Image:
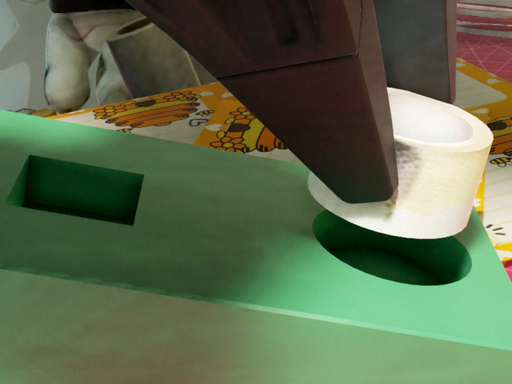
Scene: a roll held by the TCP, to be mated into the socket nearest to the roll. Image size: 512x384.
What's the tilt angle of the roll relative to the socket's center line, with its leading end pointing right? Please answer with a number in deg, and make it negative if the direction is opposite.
1

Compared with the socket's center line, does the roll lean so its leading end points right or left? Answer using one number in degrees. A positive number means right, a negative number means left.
1

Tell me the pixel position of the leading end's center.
(387, 198)

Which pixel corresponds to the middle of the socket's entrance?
(392, 242)

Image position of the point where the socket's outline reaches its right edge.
(472, 265)

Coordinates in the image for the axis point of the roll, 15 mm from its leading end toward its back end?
(405, 133)

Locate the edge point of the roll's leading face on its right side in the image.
(468, 220)

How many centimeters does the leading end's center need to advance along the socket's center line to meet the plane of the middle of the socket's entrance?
1.0 cm

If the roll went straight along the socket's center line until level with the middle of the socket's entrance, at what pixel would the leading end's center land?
(376, 238)
